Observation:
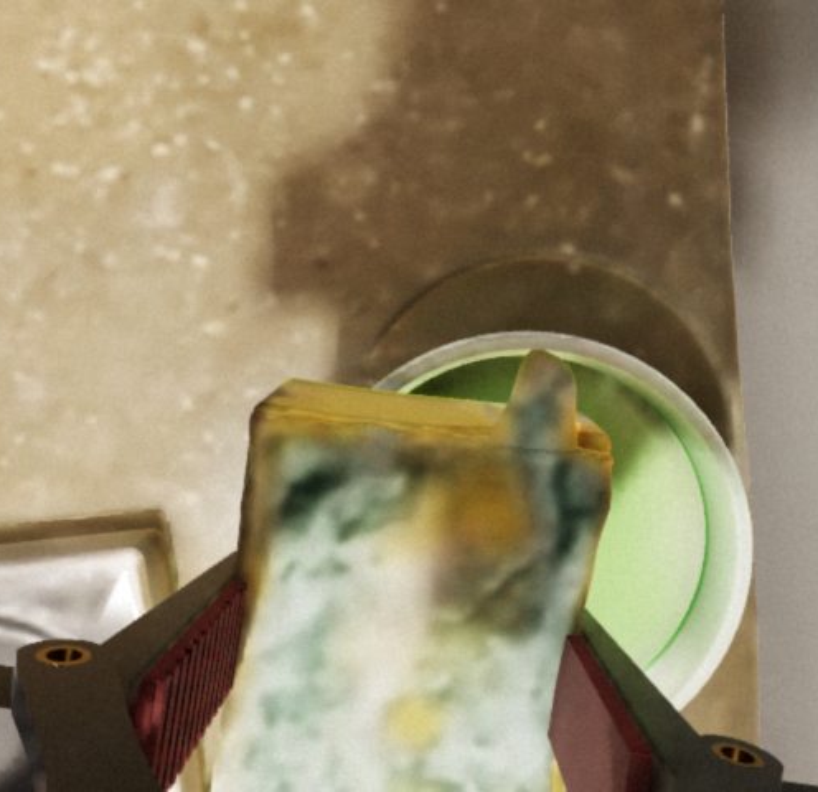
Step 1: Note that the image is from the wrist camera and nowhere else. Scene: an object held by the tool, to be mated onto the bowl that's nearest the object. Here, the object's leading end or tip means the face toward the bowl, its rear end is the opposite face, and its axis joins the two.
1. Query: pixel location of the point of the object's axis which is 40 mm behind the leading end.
(405, 660)
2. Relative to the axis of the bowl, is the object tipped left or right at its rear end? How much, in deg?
left, 1°
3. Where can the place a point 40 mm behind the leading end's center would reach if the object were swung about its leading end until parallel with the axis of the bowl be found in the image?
(407, 660)
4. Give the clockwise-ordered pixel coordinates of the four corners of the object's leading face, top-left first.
(286, 371), (590, 414), (527, 785), (242, 748)
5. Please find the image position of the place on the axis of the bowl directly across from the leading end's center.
(528, 570)
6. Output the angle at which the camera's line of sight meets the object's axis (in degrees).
21°
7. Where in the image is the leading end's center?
(411, 585)
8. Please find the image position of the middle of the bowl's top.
(525, 561)
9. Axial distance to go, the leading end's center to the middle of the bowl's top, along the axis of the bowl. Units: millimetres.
6.0 mm
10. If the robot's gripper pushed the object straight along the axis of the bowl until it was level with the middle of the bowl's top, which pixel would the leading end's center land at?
(412, 577)
